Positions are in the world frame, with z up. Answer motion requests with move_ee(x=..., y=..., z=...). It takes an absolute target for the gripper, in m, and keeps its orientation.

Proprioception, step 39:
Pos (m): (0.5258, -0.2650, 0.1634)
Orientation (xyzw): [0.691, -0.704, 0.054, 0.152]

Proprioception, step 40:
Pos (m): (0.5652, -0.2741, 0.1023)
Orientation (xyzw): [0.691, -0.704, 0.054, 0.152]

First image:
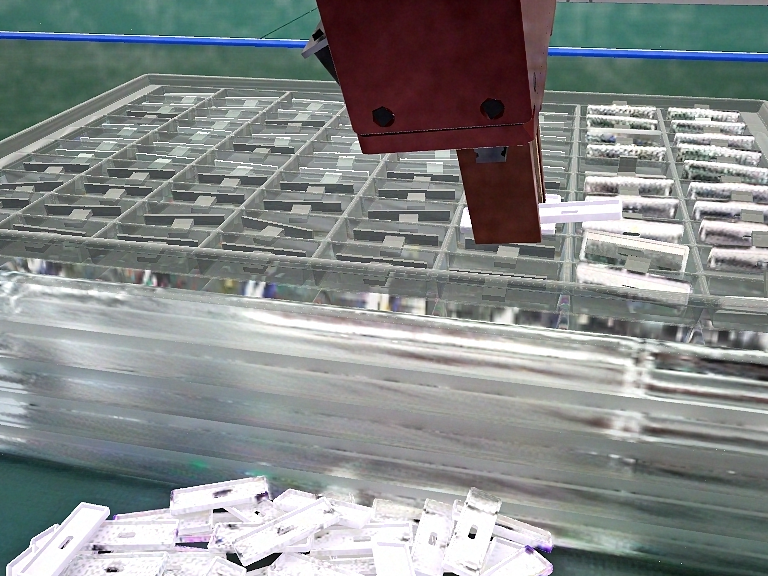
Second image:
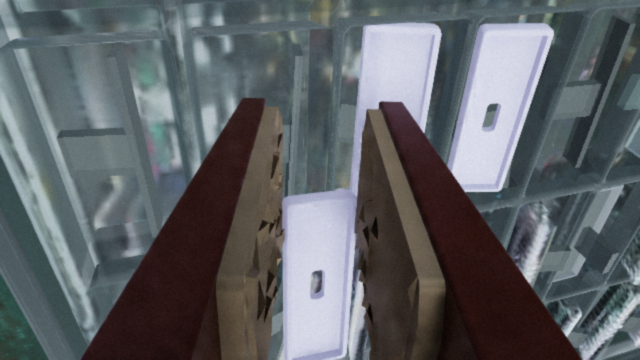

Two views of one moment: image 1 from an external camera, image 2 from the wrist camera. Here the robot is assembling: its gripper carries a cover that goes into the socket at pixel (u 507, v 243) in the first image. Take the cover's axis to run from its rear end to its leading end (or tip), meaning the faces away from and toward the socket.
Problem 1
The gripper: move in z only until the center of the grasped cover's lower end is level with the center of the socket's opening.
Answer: move_ee(x=0.5652, y=-0.2741, z=0.0924)

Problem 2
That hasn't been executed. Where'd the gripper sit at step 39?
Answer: (0.5258, -0.2650, 0.1634)

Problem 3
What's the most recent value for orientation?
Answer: [0.691, -0.704, 0.054, 0.152]

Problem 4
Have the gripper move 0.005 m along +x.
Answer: move_ee(x=0.5702, y=-0.2741, z=0.1023)
